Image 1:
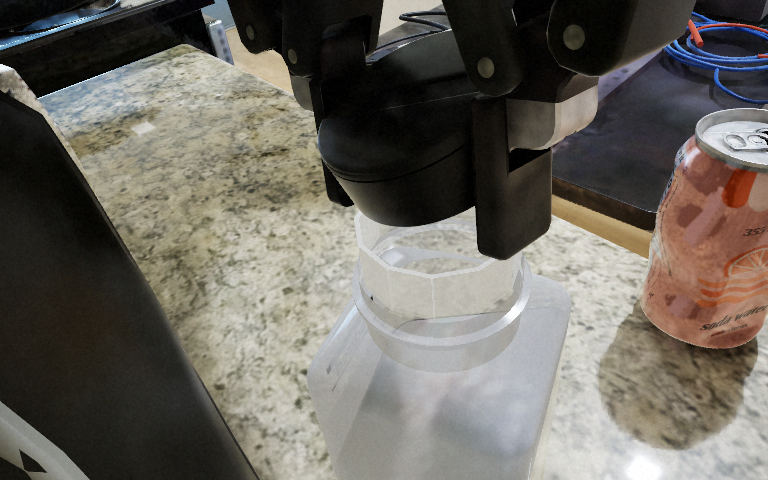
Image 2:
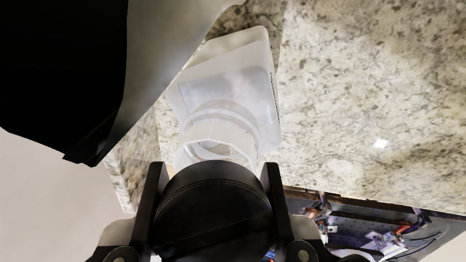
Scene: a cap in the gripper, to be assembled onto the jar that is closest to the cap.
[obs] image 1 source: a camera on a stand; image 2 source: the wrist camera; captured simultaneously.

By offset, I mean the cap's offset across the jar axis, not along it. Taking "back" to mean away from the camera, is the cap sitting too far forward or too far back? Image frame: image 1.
too far back
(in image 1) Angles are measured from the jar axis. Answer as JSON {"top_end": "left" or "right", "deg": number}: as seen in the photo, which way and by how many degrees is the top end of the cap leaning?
{"top_end": "left", "deg": 21}
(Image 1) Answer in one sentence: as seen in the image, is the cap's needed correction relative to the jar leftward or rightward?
Its needed correction is leftward.
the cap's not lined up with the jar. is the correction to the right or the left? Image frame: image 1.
to the left
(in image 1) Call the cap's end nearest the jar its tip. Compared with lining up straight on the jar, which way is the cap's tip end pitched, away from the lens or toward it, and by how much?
Away from the lens, 5°
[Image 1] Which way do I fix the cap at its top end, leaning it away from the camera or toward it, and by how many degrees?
Away from the camera, 5°
